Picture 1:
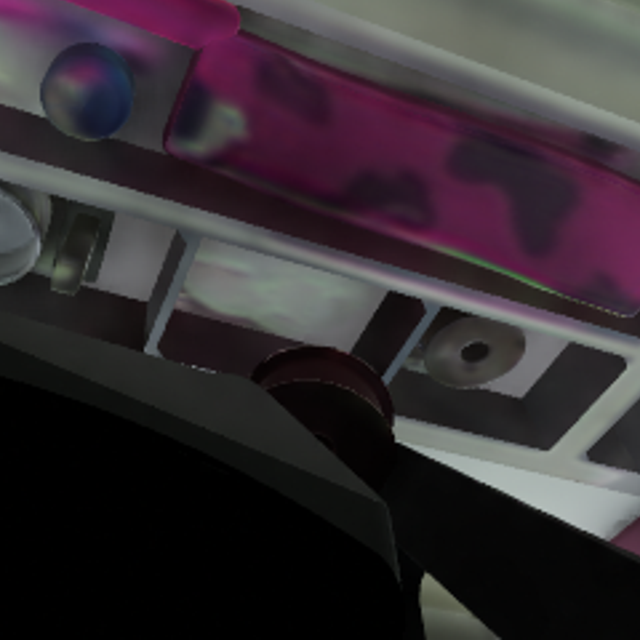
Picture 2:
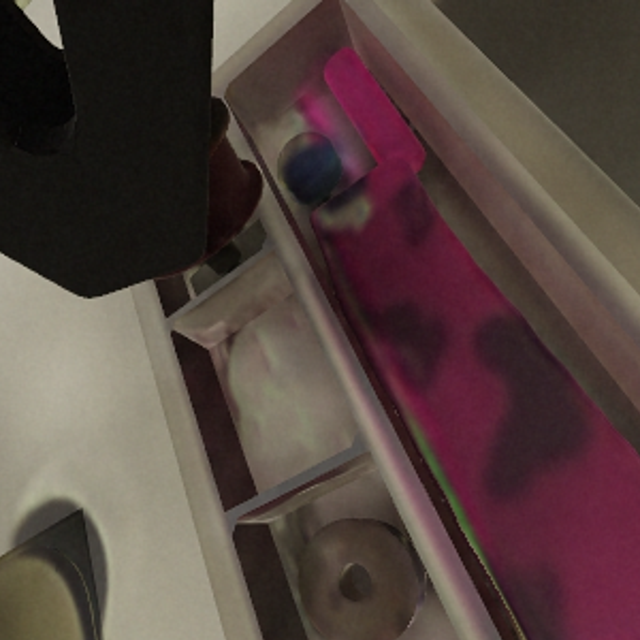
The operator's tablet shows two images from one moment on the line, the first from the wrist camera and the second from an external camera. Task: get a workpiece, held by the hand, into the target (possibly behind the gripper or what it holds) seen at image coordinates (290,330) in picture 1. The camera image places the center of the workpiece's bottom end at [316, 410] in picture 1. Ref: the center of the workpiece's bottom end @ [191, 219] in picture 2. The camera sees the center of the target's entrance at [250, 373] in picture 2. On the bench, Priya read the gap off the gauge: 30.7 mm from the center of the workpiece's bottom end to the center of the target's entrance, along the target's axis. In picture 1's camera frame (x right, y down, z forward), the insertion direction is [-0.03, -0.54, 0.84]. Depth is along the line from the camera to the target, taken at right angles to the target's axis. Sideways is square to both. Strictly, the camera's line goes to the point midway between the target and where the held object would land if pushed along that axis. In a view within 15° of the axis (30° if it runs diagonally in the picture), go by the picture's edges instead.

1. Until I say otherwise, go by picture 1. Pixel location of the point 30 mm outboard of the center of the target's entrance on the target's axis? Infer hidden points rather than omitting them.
[311, 469]
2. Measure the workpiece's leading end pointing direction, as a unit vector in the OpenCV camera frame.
[0.17, -0.35, 0.92]
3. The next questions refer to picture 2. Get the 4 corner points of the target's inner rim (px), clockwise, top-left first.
[167, 325], [274, 249], [365, 439], [224, 513]
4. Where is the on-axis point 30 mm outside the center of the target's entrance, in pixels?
[132, 305]
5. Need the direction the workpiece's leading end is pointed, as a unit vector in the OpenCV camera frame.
[0.41, 0.50, 0.76]
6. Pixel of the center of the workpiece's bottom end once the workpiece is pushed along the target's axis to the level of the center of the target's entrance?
[295, 318]
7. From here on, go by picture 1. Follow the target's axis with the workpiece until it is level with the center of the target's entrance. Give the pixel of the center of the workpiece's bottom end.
[291, 271]
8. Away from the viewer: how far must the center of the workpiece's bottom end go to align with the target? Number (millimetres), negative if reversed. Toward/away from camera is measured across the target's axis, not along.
13.4
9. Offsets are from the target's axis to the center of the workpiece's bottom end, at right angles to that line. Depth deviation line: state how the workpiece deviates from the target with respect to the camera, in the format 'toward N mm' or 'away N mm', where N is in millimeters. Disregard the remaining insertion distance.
toward 13.4 mm
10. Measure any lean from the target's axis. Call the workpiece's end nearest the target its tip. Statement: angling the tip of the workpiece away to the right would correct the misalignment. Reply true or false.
false
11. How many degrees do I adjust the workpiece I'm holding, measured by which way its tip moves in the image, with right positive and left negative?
-9°
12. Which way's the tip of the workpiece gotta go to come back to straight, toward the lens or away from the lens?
Toward
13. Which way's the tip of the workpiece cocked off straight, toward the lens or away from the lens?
Away
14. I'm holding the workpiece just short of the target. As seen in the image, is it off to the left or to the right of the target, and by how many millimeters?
To the right, 2.0 mm
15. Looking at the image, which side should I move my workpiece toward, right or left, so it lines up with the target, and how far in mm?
Left, 2.0 mm
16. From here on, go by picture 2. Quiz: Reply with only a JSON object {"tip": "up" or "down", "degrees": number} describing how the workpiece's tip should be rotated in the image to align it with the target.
{"tip": "up", "degrees": 13}
